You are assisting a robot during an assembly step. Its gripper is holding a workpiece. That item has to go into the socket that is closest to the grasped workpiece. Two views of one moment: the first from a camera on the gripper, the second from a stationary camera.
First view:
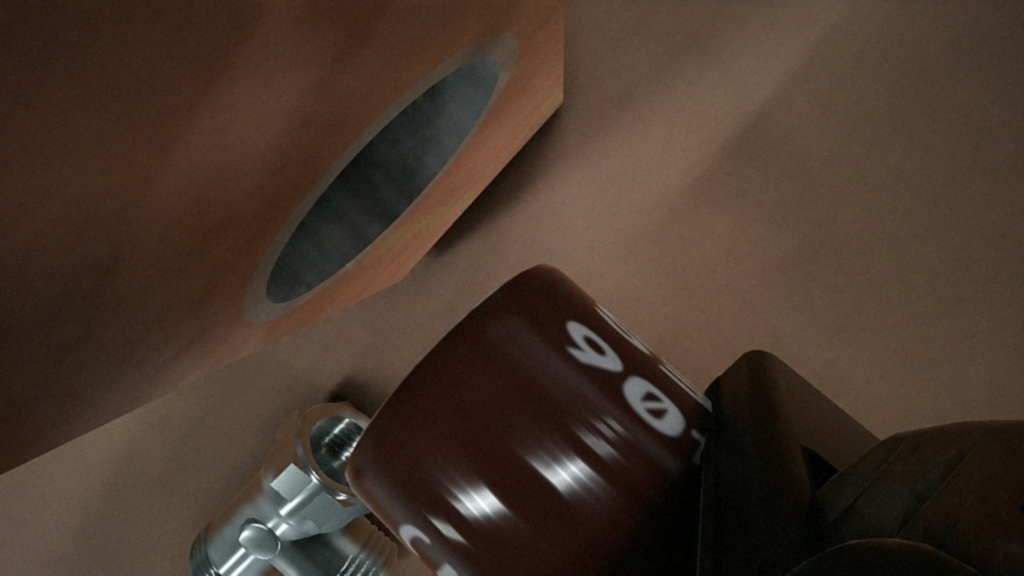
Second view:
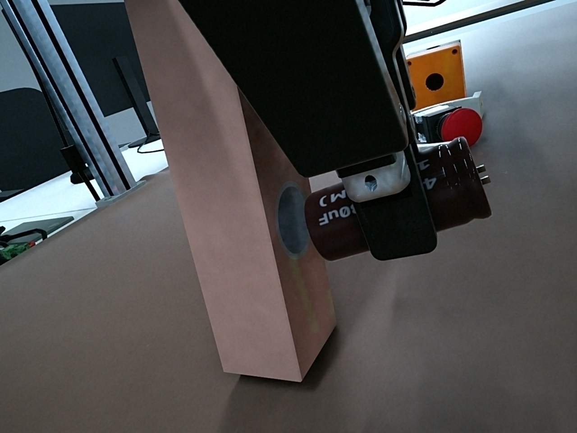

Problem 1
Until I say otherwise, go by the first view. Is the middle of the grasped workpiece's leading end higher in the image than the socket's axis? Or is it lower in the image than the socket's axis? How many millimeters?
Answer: lower, 8.8 mm
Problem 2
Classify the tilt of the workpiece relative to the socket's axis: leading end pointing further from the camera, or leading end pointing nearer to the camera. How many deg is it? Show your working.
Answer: If it were straight, the workpiece would be seen about 93° from end-on
It's seen about 80° from end-on
Its rear end leans 93 - 80 = 13° nearer to the camera, so its leading end points further from the camera
Answer: further, 13°
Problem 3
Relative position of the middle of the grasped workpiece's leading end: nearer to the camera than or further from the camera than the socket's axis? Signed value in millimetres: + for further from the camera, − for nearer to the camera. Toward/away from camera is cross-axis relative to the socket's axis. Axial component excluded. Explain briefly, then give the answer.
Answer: The first view: leading end at [451, 367], socket at [390, 186]
The second view: leading end at [321, 227], socket at [294, 220]
Let g be the gap along the axis, d the offset away from the first view's camera, and s the offset downward in the first view
s ≈ 8.8 mm
In the first view it looks 16.3 mm out along the axis: 0.98 g + 0.21 d - 0.02 s = 16.3
In the second view it looks 4.0 mm across the axis (down is positive): 1.0 d + 0.01 s = 4.0
Solving: g = 16.0 mm, d = 3.9 mm
Answer: 3.9
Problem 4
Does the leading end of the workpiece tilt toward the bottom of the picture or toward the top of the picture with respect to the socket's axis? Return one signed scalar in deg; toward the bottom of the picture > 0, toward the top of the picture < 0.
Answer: 0
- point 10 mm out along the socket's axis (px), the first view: [468, 259]
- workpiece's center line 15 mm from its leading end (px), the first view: [563, 474]
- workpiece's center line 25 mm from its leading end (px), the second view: [379, 208]
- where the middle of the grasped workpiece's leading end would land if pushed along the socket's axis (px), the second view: [286, 230]
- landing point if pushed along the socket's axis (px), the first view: [332, 257]
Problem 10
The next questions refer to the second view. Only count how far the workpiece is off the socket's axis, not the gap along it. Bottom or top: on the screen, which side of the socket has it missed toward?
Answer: bottom
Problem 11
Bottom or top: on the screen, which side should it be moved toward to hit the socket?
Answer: top
